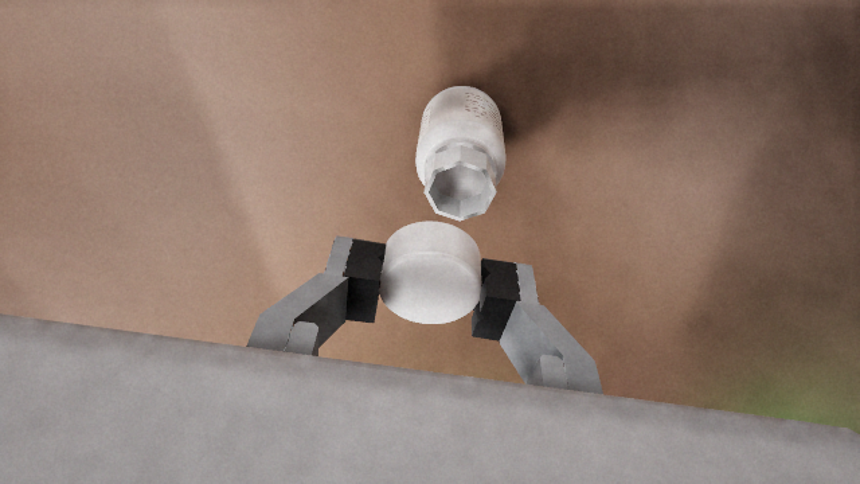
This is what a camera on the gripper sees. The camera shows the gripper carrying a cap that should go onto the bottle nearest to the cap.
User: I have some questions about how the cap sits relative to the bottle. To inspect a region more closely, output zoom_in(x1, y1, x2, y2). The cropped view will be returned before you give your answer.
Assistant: zoom_in(320, 110, 540, 330)
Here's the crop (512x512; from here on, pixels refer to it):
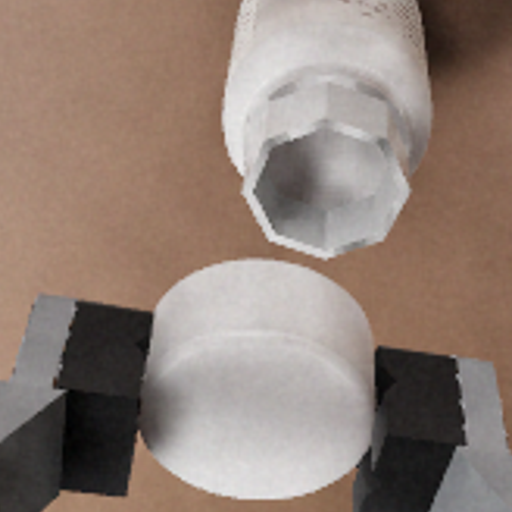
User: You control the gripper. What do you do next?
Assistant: Move the cap 7.9 mm to the right and 6.7 mm nearer to the camera. Then guide it straight on.
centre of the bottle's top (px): (325, 192)
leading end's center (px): (260, 345)
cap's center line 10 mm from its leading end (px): (256, 401)
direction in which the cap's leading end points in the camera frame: [0.05, -0.66, 0.75]
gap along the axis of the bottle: 26.4 mm
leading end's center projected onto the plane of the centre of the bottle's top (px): (270, 227)
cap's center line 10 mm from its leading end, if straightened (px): (255, 399)
